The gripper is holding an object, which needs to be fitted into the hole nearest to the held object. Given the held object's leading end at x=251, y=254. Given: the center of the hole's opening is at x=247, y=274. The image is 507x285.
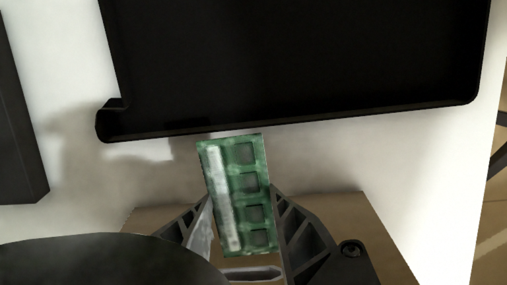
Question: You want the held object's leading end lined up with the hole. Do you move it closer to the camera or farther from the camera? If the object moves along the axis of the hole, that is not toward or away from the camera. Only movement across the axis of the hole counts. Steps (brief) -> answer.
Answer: Leading end at x=251, y=254, hole at x=247, y=274
Gap along the axis ≈ 10.7 mm
Pushed straight in, it lands at x=253, y=271
Its miss has a component of 2.6 px farther from the camera
Scale that way ≈ 1.39 px/mm
Offset = 2.6 / 1.39 = 1.9 mm
Final answer: closer
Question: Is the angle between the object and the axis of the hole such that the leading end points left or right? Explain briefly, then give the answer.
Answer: Leading end at x=251, y=254
50 mm back along its center line: x=235, y=171
If it were straight, that would be at x=241, y=165
The difference has a component of 6.9 px left
At about 2.23 px/mm, that's 6.9 / 2.23 = 3.1 mm
Its back end leans asin(3.1 / 50) = 4° that way, so its leading end points right
Final answer: right
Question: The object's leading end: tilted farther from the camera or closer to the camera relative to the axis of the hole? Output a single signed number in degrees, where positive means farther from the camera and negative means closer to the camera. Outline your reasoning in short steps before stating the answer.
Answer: If it were straight, the object would be seen about 51° from end-on
It's seen about 46° from end-on
Its back end leans 51 - 46 = 5° closer to the camera, so its leading end points farther from the camera
Final answer: 5
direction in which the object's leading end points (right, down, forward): [0.14, 0.89, 0.44]
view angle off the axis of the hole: 48°
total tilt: 6°
